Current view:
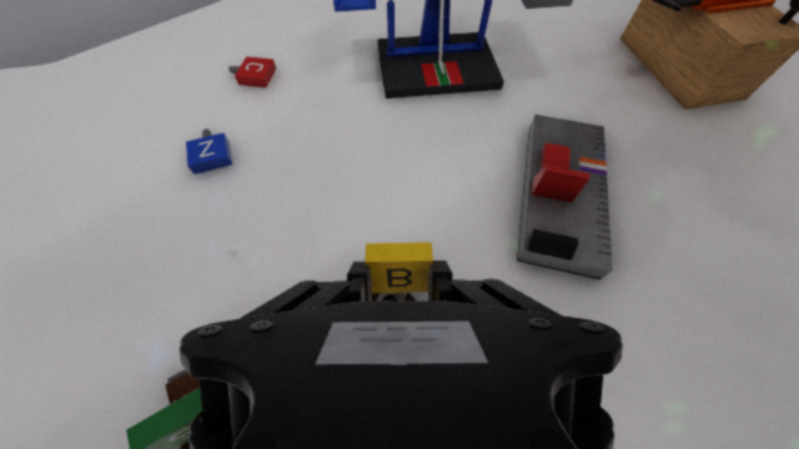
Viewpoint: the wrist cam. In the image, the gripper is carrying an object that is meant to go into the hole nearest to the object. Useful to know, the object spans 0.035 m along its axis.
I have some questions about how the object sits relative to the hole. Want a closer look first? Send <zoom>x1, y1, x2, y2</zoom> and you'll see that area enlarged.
<zoom>340, 220, 470, 350</zoom>
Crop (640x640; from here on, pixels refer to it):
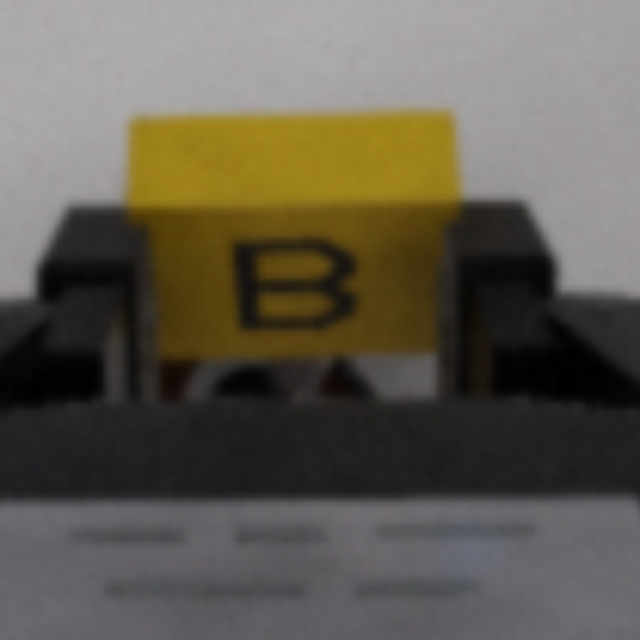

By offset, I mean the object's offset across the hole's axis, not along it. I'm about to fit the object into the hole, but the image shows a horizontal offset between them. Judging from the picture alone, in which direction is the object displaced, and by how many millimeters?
Right, 4.4 mm.

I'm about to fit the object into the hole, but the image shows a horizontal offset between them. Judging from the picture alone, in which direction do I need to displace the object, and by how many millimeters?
Left, 4.4 mm.

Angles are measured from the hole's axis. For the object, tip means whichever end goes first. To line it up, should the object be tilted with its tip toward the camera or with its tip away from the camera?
Tilt it 10° with its tip away from the camera.

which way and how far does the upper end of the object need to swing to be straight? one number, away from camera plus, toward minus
-10°
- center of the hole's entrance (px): (252, 410)
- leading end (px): (298, 374)
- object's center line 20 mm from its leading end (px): (295, 259)
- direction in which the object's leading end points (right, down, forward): [0.01, 0.65, 0.76]
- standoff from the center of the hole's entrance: 9.3 mm
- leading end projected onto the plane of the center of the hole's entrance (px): (297, 406)
